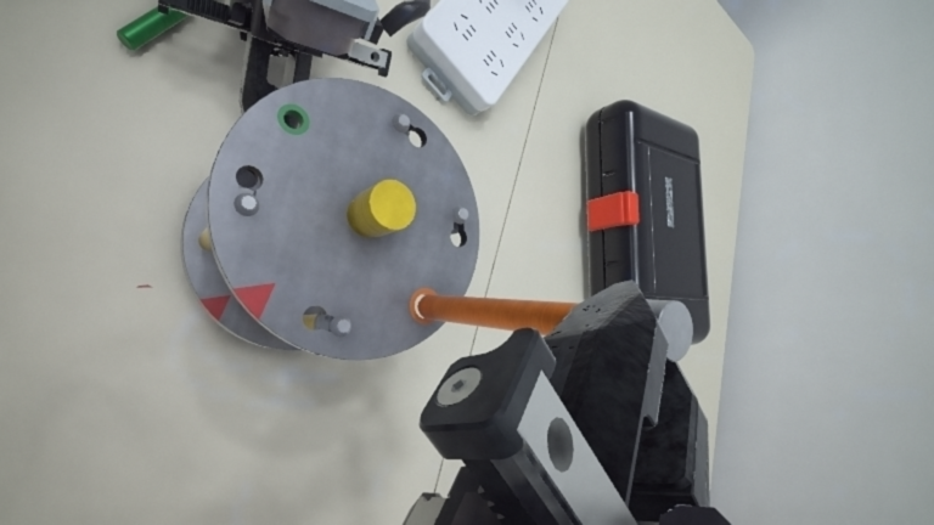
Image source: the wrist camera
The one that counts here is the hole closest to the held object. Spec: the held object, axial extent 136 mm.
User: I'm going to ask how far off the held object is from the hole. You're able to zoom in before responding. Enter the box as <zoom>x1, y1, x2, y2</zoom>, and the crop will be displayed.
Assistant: <zoom>360, 250, 490, 380</zoom>
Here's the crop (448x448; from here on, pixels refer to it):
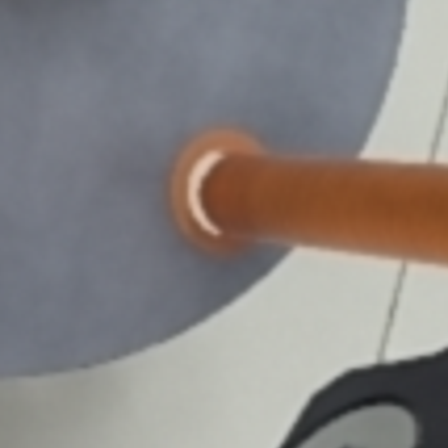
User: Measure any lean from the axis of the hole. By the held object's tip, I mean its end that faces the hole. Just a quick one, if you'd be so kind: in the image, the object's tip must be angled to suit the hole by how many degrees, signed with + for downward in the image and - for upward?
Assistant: +5°
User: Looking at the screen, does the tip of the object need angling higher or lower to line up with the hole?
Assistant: Lower
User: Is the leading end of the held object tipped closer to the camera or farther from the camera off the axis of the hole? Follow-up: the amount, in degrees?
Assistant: 1 deg farther
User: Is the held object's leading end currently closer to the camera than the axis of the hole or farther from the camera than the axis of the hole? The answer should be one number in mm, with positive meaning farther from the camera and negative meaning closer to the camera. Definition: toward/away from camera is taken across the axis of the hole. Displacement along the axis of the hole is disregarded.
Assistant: -1.8
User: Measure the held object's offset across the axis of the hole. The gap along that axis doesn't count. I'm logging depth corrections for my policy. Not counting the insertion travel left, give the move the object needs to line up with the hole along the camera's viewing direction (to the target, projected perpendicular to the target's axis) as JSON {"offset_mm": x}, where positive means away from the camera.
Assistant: {"offset_mm": 1.8}
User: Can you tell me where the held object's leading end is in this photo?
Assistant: (224, 193)
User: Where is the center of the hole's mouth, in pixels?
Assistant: (226, 192)
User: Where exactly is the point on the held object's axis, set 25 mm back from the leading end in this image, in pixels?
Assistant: (317, 202)
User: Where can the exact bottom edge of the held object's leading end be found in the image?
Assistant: (224, 227)
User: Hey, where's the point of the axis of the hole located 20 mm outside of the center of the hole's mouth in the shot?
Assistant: (300, 187)
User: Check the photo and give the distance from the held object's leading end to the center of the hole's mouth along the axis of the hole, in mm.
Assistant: 2.5
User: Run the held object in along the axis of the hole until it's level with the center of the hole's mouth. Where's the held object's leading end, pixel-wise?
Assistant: (215, 194)
